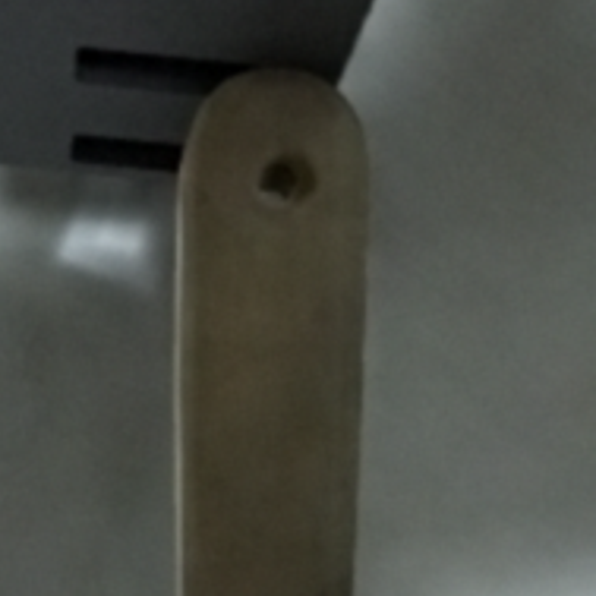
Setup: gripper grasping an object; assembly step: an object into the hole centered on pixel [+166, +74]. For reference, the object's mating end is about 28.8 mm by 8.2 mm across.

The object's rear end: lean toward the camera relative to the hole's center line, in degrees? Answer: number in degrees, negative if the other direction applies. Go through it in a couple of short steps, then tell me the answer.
Leading end at (274, 79)
50 mm back along its center line: (268, 394)
If it were straight, that would be at (249, 385)
The difference has a component of 9.4 px away from the camera
At about 2.44 px/mm, that's 9.4 / 2.44 = 3.9 mm
Its rear end leans asin(3.9 / 50) = 4° that way, so its leading end points toward the camera
Answer: -4
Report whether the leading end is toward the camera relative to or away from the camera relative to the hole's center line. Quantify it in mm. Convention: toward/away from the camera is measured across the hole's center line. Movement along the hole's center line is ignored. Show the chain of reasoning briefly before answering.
Leading end at (274, 79), hole at (166, 74)
Gap along the axis ≈ 1.1 mm
Pushed straight in, it lands at (275, 73)
Its miss has a component of 4.8 px toward the camera
Scale that way ≈ 4.08 px/mm
Offset = 4.8 / 4.08 = 1.2 mm
Answer: toward, 1.2 mm
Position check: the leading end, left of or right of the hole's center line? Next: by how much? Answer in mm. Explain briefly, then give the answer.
Leading end at (274, 79), hole at (166, 74)
Gap along the axis ≈ 1.1 mm
Pushed straight in, it lands at (275, 73)
Its miss has a component of 108.8 px right
Scale that way ≈ 6.36 px/mm
Offset = 108.8 / 6.36 = 17.1 mm
Answer: right, 17.1 mm
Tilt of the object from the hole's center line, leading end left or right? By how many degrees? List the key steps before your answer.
Leading end at (274, 79)
50 mm back along its center line: (268, 394)
If it were straight, that would be at (249, 385)
The difference has a component of 21.0 px right
At about 6.62 px/mm, that's 21.0 / 6.62 = 3.2 mm
Its rear end leans asin(3.2 / 50) = 4° that way, so its leading end points left
Answer: left, 4°
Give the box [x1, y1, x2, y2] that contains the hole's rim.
[72, 46, 264, 101]
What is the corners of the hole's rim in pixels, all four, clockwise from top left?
(74, 46), (264, 65), (253, 101), (72, 82)
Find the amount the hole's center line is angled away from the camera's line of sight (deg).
55°
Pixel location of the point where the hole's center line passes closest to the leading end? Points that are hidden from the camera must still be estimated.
(165, 80)
